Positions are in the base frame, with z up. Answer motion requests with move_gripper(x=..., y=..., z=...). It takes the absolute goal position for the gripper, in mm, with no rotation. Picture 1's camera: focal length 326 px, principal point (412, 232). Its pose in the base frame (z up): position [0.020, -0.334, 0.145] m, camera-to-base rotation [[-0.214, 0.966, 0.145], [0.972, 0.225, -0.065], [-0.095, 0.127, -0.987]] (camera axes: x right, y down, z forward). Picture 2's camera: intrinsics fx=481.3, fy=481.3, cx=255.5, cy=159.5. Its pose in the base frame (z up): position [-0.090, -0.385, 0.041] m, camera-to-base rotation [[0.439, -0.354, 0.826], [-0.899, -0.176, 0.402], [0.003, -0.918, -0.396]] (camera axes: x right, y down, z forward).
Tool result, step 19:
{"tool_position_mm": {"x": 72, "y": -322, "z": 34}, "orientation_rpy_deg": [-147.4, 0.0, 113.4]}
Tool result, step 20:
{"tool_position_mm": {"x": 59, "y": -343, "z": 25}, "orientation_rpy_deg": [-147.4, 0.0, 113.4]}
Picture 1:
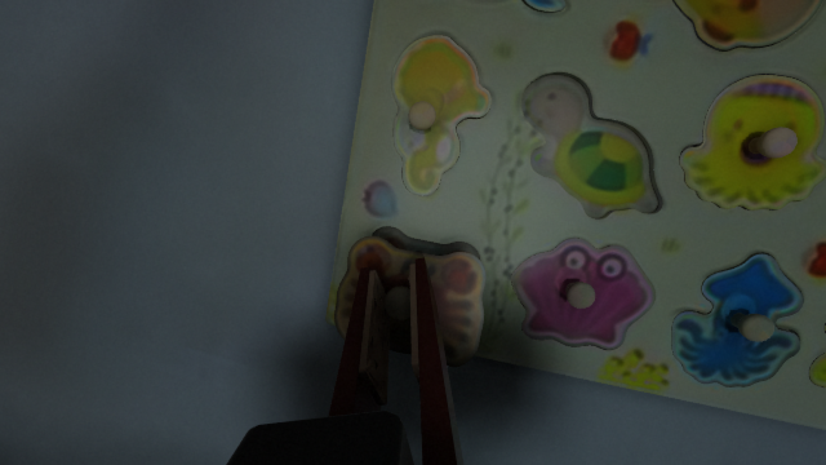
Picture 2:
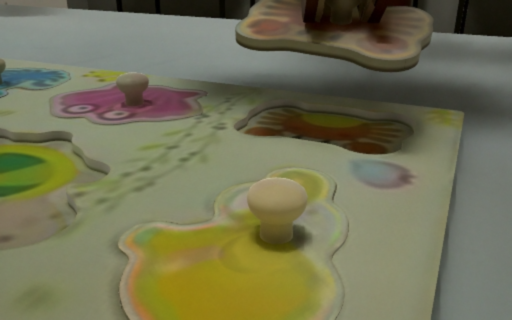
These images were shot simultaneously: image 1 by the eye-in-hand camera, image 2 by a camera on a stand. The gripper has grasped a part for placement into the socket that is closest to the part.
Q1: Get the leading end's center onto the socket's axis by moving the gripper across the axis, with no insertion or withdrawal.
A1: move_gripper(x=59, y=-342, z=25)

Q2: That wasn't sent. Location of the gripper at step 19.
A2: {"x": 72, "y": -322, "z": 34}

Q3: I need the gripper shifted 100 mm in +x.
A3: move_gripper(x=159, y=-343, z=25)
